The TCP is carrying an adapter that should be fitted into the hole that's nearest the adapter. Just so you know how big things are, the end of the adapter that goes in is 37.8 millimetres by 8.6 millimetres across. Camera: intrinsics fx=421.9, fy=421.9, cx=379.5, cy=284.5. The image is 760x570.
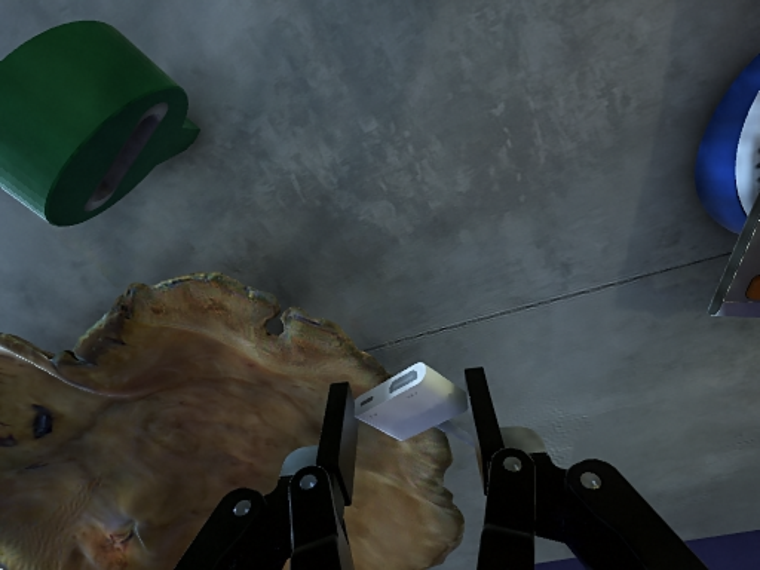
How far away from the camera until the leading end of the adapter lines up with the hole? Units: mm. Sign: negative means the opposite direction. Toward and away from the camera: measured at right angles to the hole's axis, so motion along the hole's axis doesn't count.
28

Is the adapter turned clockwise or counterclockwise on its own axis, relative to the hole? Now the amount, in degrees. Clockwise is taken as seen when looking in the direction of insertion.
counterclockwise, 9.8°

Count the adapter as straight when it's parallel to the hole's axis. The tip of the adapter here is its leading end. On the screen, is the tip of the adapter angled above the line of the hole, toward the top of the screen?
No

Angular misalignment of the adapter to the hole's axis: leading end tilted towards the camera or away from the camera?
towards
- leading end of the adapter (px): [386, 390]
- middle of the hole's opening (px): [125, 159]
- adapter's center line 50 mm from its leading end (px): [468, 438]
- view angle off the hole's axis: 72.5°
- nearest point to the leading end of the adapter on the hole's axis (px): [373, 361]
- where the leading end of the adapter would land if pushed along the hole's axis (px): [85, 150]
